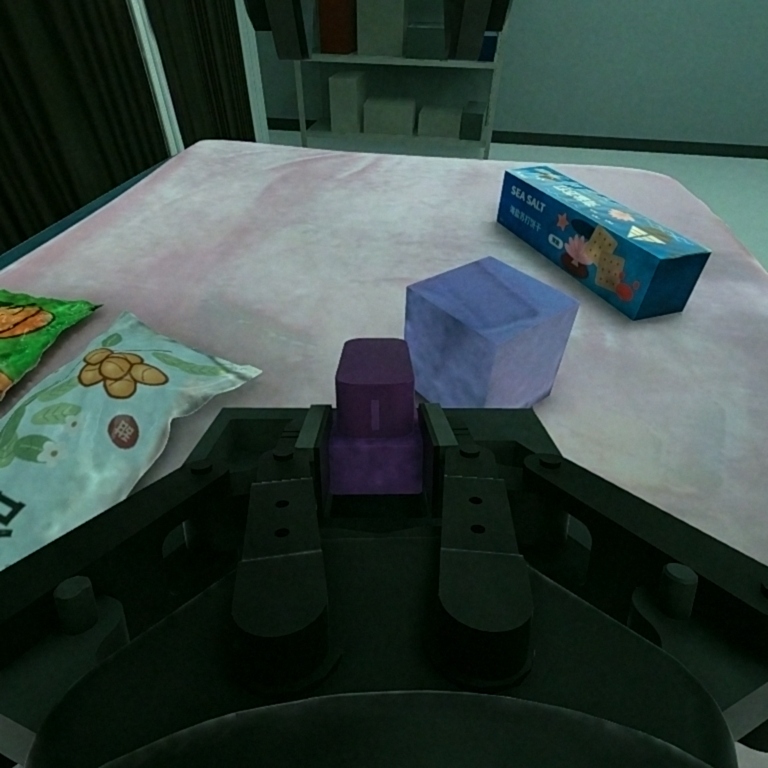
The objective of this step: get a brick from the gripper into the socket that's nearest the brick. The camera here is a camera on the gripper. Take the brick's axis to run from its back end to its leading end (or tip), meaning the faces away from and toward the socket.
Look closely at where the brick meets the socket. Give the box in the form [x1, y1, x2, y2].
[250, 310, 530, 590]
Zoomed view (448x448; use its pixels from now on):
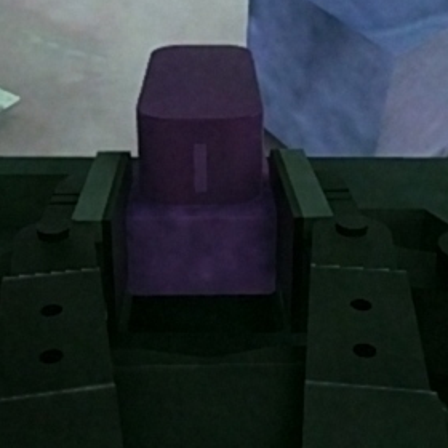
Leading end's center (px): (202, 221)
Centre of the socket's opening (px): (201, 239)
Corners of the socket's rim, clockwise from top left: (142, 174), (264, 174), (284, 332), (112, 331)
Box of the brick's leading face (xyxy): [127, 168, 275, 296]
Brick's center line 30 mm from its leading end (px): (201, 104)
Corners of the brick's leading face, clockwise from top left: (149, 169), (256, 168), (275, 294), (127, 296)
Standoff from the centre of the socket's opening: 3.9 mm
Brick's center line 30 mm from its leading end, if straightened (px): (201, 106)
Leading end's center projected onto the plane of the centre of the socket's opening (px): (202, 235)
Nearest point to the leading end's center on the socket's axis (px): (201, 226)
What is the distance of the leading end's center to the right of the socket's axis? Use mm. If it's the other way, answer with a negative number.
0.3
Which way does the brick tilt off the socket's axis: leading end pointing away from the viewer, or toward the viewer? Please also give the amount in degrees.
Toward, 4 degrees
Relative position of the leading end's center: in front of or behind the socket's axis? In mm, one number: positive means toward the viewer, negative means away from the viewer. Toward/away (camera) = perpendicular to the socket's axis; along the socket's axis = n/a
-1.8
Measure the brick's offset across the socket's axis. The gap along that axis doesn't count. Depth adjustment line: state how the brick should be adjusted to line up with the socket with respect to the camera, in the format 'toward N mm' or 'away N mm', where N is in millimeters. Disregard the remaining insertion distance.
toward 1.8 mm
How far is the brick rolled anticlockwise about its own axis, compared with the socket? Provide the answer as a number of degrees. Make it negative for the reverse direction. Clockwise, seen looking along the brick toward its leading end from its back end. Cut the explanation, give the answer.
1
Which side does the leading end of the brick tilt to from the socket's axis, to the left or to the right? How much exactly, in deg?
0 degrees
